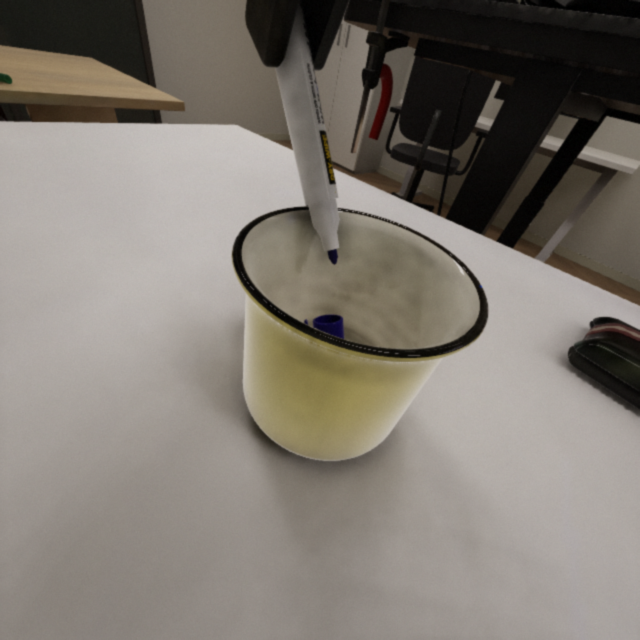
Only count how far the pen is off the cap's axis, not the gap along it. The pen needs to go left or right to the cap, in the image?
Left
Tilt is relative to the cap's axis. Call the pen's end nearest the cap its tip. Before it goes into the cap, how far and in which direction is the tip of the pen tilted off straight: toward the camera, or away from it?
2° away from the camera
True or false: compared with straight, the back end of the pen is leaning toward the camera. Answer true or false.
true
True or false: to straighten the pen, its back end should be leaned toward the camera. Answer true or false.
false
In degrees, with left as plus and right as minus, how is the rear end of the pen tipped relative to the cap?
+7°
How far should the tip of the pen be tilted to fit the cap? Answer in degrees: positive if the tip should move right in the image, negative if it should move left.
-7°
